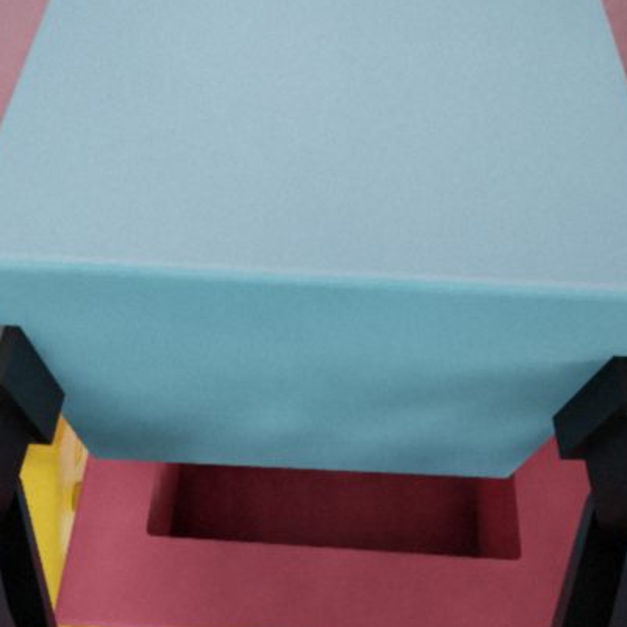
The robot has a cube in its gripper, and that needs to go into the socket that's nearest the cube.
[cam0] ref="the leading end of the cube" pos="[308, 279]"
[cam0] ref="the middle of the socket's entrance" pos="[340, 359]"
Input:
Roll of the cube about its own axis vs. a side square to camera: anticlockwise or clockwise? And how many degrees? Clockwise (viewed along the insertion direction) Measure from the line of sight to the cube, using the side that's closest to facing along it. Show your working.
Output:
Across its leading end, its midline runs from [130, 270] to [485, 288]
Square to the camera, that would run from [131, 262] to [486, 296]
So it's rolled about 3° anticlockwise
So: 3° anticlockwise
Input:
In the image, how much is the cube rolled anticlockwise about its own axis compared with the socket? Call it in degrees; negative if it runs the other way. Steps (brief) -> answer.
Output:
Across its leading end, its midline runs from [130, 270] to [485, 288]
Matched to the socket, that would run from [130, 267] to [485, 292]
So it's rolled about 1° anticlockwise
So: 1
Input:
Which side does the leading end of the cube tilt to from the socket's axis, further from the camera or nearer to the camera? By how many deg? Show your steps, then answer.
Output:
If it were straight, the cube would be seen about 22° from end-on
It's seen about 26° from end-on
Its back end leans 26 - 22 = 4° further from the camera, so its leading end points nearer to the camera
So: 4° nearer
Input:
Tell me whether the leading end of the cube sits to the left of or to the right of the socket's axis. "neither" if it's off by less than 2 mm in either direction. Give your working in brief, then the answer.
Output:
Leading end at [308, 279], socket at [340, 359]
Gap along the axis ≈ 27.1 mm
Pushed straight in, it lands at [304, 325]
Its miss has a component of 40.7 px to the left
Scale that way ≈ 4.42 px/mm
Offset = 40.7 / 4.42 = 9.2 mm
So: Left
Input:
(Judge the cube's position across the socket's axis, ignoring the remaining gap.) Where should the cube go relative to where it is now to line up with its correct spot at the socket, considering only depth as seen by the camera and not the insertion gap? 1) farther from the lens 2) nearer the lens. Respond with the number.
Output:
2
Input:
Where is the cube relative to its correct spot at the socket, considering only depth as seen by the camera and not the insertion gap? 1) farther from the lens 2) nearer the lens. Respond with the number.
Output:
1
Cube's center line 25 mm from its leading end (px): [314, 213]
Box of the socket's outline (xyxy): [145, 203, 522, 560]
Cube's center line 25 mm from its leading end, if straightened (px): [313, 223]
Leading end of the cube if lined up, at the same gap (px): [349, 318]
